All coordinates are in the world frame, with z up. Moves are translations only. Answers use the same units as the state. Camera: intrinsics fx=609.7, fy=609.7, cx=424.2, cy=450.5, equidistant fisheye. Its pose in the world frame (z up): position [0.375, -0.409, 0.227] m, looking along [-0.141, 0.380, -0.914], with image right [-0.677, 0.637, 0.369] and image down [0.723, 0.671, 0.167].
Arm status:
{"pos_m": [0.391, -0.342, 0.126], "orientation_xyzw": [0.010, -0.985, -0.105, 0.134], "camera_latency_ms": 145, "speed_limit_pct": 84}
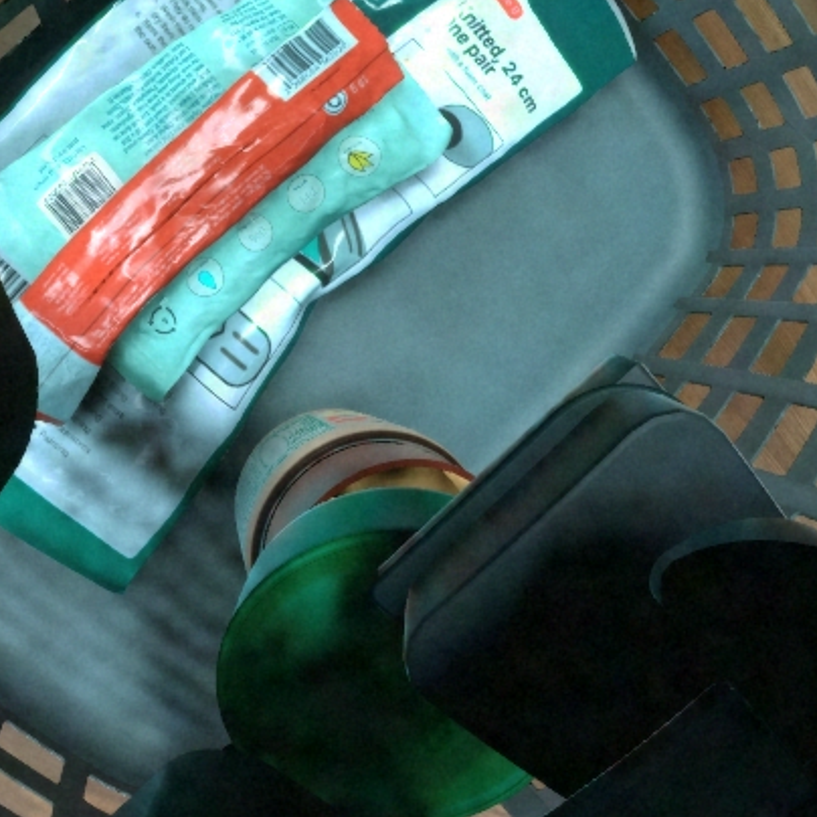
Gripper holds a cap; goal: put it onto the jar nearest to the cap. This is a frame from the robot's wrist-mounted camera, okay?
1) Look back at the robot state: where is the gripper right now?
[0.391, -0.342, 0.126]

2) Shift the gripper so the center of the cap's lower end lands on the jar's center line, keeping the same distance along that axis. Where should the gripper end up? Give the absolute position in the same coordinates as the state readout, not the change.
[0.382, -0.342, 0.126]

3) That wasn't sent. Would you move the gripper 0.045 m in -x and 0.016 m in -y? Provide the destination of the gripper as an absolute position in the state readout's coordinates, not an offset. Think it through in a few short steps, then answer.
Now at [0.391, -0.342, 0.126]
Move by [-0.045, -0.016, 0.000]
x: 0.391 - 0.045 = 0.346
y: -0.342 - 0.016 = -0.358
z: 0.126 + 0.000 = 0.126
So: [0.346, -0.358, 0.126]
